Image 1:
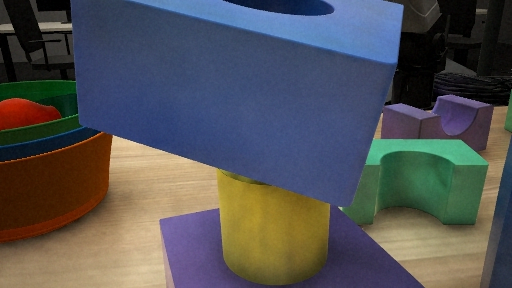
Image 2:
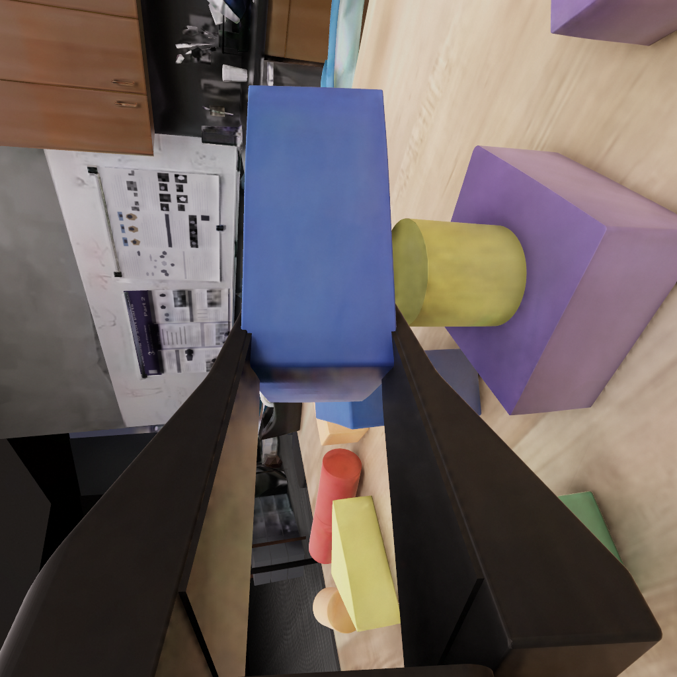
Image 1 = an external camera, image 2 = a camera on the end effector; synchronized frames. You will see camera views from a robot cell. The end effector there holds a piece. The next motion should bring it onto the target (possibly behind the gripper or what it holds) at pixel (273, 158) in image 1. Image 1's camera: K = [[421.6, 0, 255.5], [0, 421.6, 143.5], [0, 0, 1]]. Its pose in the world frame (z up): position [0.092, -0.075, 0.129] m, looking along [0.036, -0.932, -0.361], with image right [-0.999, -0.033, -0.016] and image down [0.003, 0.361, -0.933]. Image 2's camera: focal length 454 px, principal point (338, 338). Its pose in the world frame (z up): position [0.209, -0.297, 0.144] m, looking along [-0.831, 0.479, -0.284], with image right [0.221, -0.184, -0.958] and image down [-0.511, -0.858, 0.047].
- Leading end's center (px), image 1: (251, 109)
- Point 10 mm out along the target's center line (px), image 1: (273, 129)
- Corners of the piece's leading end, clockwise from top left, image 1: (74, 124), (198, 53), (375, 99), (350, 212)
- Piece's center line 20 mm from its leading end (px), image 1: (261, 51)
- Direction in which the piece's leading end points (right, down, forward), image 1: [-0.15, 0.86, 0.49]
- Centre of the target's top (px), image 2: (402, 273)
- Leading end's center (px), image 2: (371, 273)
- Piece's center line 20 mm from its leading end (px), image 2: (311, 273)
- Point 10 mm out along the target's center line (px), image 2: (376, 273)
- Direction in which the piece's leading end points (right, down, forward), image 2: [1.00, -0.01, 0.07]
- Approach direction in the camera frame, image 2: [0.96, -0.05, 0.28]
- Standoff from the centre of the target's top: 15.1 mm
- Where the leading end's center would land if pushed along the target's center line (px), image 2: (413, 272)
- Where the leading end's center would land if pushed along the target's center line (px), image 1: (252, 152)
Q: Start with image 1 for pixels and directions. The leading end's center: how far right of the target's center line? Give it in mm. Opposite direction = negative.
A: -7.0
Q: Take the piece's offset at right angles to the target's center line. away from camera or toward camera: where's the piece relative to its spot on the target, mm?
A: away from camera, 5.6 mm
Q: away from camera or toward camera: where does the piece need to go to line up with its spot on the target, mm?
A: toward camera, 5.6 mm
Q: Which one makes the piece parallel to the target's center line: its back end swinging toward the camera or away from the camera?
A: Away
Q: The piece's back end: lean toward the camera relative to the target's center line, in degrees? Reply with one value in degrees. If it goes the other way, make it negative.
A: 9
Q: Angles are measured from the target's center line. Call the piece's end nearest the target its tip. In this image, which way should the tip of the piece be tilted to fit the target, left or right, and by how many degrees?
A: Right, 10 degrees
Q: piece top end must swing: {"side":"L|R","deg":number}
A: {"side":"L","deg":10}
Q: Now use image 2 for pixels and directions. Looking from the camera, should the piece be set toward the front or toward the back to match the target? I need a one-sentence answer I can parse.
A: It should be set toward the back.
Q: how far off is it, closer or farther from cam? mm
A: closer, 9.0 mm
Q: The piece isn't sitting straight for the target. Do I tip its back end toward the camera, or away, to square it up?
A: Toward
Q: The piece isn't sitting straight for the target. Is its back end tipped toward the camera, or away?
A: Away
